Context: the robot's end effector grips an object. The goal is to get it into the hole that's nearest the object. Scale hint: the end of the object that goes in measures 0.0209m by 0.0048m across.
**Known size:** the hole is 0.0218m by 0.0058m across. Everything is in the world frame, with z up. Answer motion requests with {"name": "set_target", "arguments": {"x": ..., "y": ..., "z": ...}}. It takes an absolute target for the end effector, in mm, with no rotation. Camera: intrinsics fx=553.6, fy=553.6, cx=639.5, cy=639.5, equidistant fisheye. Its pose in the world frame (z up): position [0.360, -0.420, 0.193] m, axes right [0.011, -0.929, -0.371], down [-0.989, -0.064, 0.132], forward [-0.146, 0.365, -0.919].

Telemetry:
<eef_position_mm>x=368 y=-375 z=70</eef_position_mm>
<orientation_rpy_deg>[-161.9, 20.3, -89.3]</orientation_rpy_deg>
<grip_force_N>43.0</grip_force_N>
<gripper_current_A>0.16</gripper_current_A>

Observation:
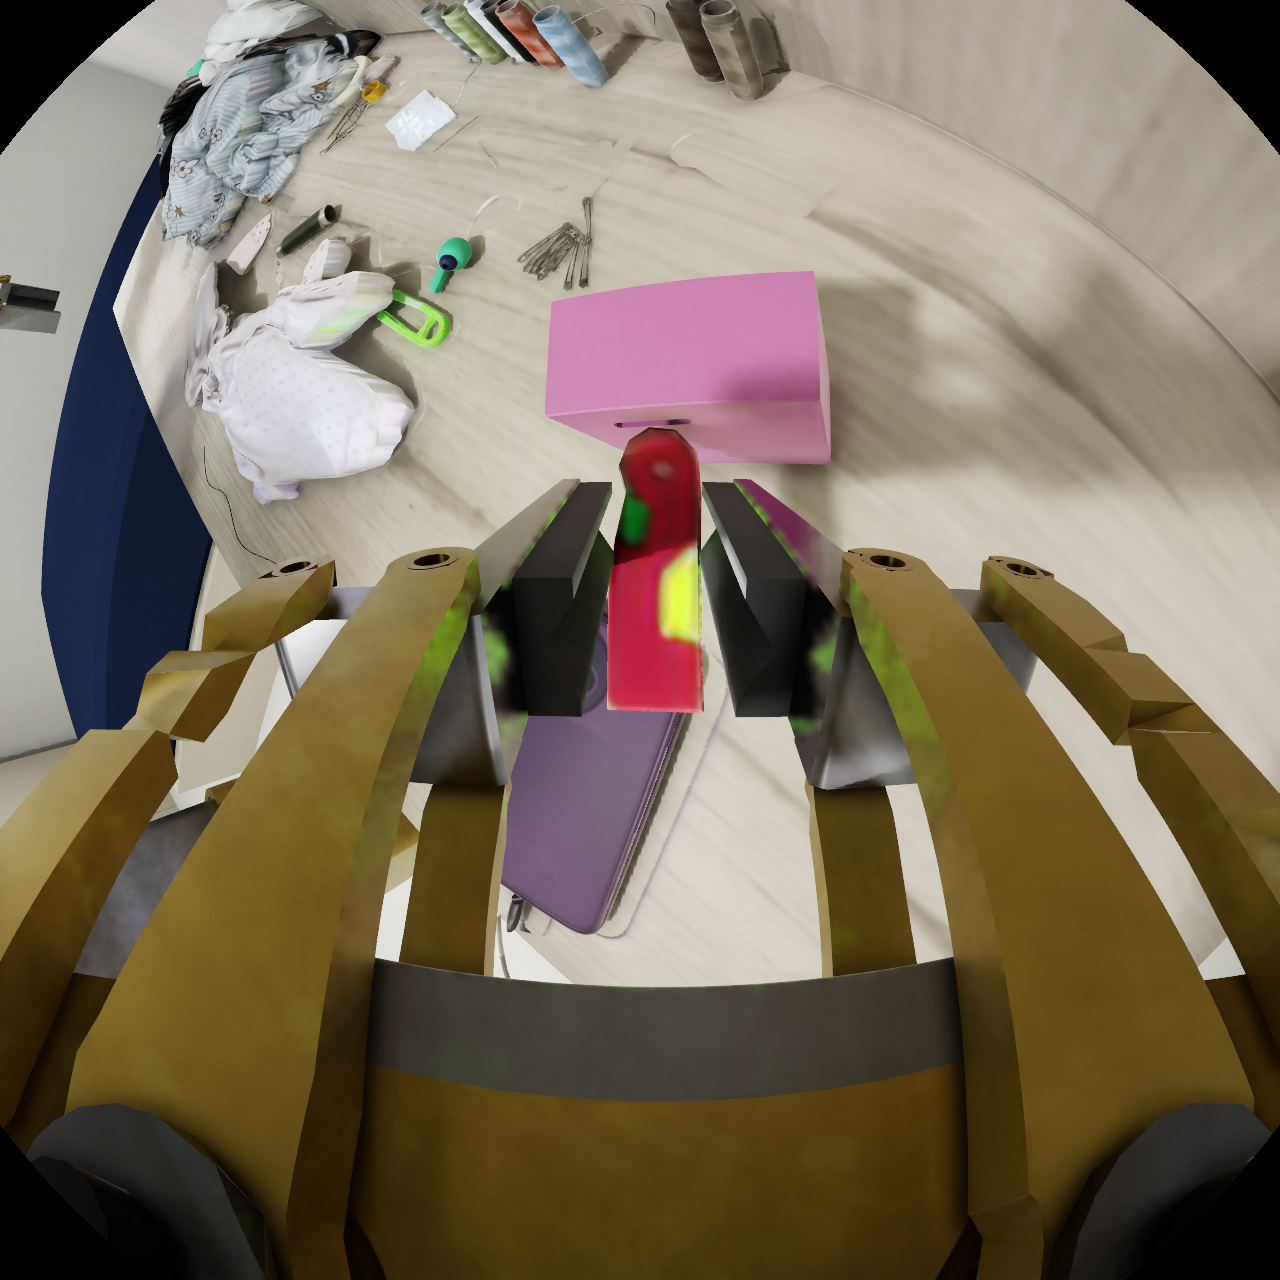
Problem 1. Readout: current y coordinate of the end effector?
-375
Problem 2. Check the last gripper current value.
0.16 A
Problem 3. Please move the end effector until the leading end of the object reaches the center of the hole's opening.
{"name": "set_target", "arguments": {"x": 371, "y": -372, "z": 67}}
